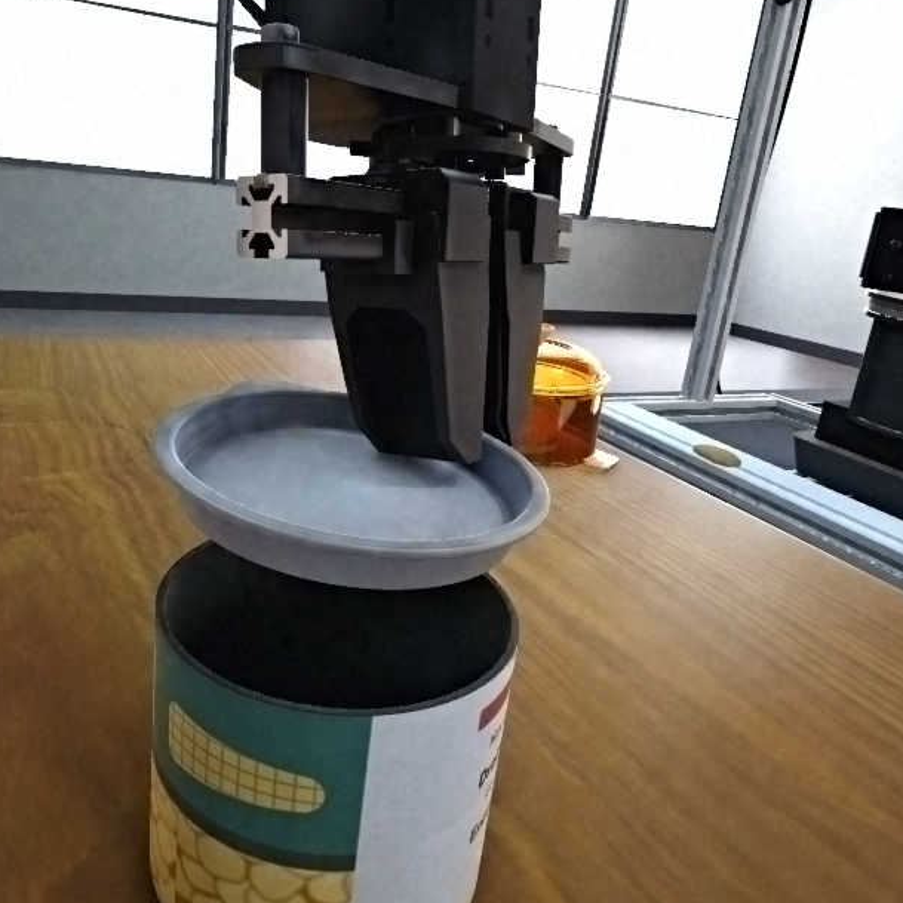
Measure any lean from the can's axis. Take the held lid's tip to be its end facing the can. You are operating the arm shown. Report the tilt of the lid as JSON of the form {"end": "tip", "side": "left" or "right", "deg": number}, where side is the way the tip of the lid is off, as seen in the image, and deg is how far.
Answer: {"end": "tip", "side": "left", "deg": 4}
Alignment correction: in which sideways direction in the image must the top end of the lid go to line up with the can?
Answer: Left
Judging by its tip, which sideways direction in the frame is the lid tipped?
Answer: Left
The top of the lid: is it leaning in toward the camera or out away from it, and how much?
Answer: In toward the camera, 2 degrees
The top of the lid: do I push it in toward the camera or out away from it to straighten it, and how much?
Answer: Out away from the camera, 2 degrees
